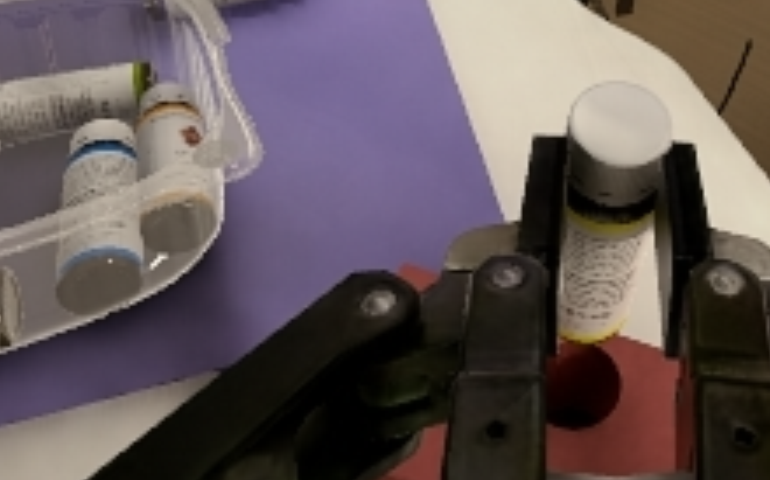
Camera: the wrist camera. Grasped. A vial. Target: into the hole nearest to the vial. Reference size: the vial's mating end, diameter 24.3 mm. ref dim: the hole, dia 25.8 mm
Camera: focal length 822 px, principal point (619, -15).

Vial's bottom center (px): (584, 301)
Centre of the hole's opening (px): (573, 382)
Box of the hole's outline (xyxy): [525, 340, 621, 429]
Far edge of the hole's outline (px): (577, 340)
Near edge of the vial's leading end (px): (579, 346)
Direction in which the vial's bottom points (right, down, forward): [-0.12, 0.72, 0.69]
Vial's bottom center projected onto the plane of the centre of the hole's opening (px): (579, 351)

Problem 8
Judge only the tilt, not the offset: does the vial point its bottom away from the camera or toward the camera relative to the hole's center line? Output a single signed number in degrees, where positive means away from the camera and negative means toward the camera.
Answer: 14

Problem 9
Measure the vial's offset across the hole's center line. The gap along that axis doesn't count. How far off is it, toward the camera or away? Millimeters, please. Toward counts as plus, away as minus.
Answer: -10 mm

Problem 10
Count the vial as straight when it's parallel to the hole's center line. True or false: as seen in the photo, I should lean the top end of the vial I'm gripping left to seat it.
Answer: True
